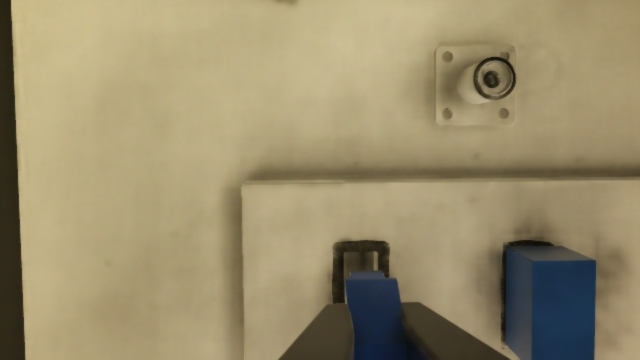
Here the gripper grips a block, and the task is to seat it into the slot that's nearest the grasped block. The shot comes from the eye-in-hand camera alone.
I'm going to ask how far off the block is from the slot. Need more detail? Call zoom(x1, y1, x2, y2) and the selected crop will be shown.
zoom(260, 150, 470, 360)
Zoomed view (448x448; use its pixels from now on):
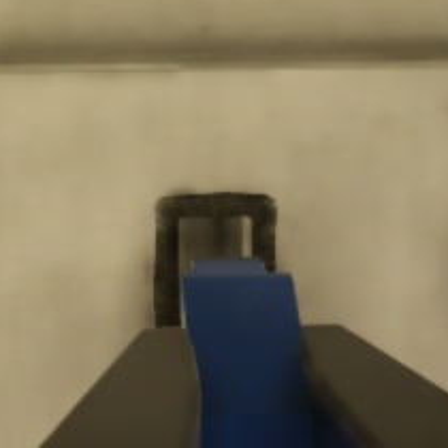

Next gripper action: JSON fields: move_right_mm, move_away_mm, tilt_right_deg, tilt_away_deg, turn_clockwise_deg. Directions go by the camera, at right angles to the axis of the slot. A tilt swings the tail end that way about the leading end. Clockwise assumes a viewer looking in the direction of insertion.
{"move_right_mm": 0.1, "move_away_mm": -1.9, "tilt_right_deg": 1, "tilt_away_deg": -3, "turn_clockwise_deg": 0}
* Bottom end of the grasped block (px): [226, 353]
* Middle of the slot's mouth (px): [215, 313]
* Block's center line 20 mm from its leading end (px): [247, 441]
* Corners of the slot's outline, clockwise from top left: [177, 216], [253, 215], [253, 409], [178, 409]
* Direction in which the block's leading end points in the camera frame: [-0.01, -0.13, 0.99]

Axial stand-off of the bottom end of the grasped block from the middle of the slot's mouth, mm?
Can't tell exactly from nearly end-on: probably 5 to 19 mm. A side view would settle it.
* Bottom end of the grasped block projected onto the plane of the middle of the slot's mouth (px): [220, 331]
